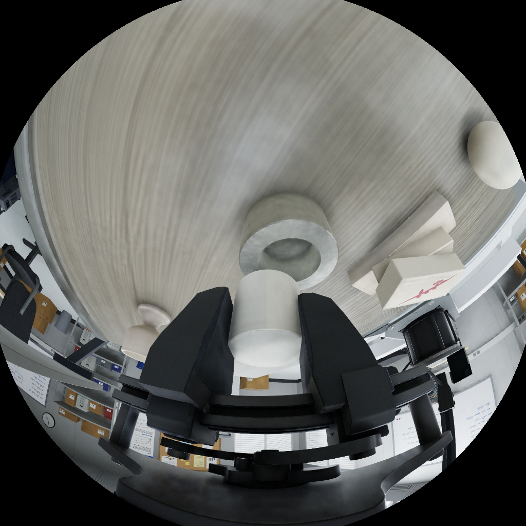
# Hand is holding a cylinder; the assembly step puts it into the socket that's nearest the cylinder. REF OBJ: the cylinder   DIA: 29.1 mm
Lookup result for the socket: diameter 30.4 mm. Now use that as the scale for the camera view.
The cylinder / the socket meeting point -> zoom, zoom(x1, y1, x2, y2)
zoom(180, 170, 380, 370)
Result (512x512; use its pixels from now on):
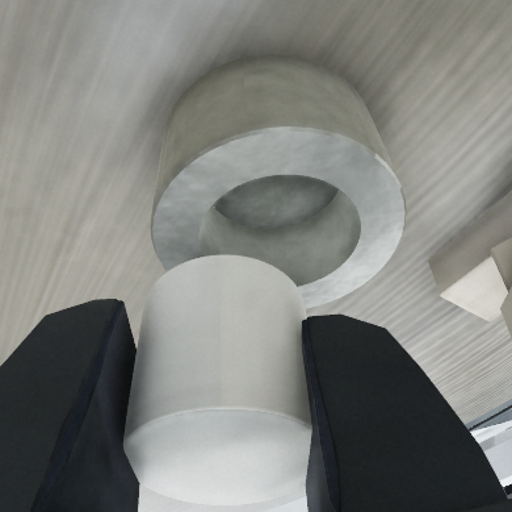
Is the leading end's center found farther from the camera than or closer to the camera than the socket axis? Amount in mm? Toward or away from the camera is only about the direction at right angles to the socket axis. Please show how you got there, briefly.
Leading end at [224, 317], socket at [280, 238]
Gap along the axis ≈ 12.4 mm
Pushed straight in, it lands at [223, 265]
Its miss has a component of 23.0 px farther from the camera
Scale that way ≈ 3.52 px/mm
Offset = 23.0 / 3.52 = 6.5 mm
So: farther, 6.5 mm
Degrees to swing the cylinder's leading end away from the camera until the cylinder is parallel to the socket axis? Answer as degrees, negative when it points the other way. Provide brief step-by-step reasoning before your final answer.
If it were straight, the cylinder would be seen about 55° from end-on
It's seen about 45° from end-on
Its rear end leans 55 - 45 = 10° closer to the camera, so its leading end points farther from the camera
So: -10
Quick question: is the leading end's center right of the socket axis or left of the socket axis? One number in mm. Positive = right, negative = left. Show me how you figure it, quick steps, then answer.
Leading end at [224, 317], socket at [280, 238]
Gap along the axis ≈ 12.4 mm
Pushed straight in, it lands at [223, 265]
Its miss has a component of 58.7 px left
Scale that way ≈ 5.23 px/mm
Offset = 58.7 / 5.23 = 11.2 mm
So: -11.2
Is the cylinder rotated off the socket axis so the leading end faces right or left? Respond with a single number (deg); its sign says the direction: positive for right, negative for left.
-1
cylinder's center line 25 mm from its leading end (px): [225, 438]
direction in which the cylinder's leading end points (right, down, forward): [0.01, -0.58, 0.81]
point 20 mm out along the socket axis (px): [291, 329]
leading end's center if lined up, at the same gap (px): [287, 292]
